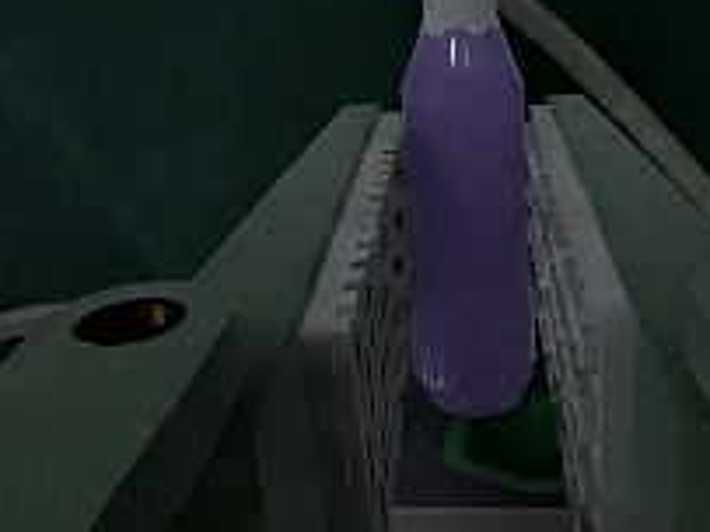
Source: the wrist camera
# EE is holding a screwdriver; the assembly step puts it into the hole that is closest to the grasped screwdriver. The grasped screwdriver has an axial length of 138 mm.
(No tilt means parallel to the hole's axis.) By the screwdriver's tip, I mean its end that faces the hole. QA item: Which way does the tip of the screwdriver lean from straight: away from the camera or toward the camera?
The tip leans 6.0° toward the camera.

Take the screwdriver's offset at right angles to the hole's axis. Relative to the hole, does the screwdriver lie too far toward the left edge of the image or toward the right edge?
It lies too far toward the left edge.

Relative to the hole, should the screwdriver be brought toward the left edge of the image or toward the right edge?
It should be brought toward the right edge.

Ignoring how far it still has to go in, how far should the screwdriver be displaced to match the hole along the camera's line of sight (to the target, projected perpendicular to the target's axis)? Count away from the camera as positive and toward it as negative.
-8.5 mm

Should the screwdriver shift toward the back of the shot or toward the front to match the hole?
Toward the front
